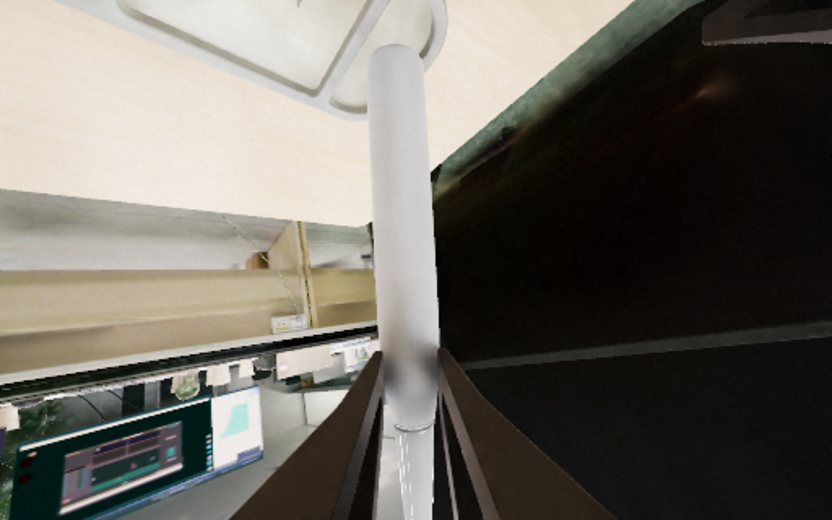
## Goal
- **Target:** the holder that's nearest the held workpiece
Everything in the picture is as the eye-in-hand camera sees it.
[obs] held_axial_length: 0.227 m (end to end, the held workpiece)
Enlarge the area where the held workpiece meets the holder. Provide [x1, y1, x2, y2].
[280, 0, 570, 290]
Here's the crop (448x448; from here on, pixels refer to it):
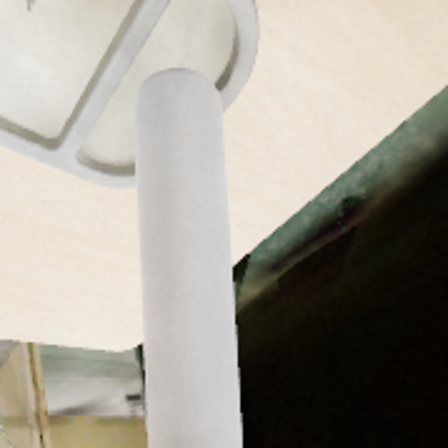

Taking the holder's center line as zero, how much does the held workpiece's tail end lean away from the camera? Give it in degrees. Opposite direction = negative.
9

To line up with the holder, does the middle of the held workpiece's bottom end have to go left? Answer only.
Yes

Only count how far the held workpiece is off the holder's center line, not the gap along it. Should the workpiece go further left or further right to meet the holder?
left

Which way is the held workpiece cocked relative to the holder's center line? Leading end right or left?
Right

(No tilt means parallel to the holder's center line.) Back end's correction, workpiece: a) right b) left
a

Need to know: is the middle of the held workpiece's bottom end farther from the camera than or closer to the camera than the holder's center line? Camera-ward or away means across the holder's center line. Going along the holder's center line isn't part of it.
Closer

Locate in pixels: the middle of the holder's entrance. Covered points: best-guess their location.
x=160, y=105

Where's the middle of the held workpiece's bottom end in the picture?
x=177, y=101

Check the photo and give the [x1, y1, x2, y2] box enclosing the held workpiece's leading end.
[133, 64, 220, 132]

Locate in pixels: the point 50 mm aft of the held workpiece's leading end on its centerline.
x=186, y=275

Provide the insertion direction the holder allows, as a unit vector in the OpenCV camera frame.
[-0.22, -0.94, 0.27]

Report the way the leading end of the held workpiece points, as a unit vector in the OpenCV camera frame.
[-0.06, -0.99, 0.09]

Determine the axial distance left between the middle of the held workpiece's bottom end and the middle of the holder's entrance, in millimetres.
14.7 mm

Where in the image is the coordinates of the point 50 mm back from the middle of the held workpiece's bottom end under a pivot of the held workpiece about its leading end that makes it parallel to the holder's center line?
x=218, y=253

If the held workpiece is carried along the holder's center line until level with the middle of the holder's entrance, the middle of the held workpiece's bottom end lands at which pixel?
x=167, y=63
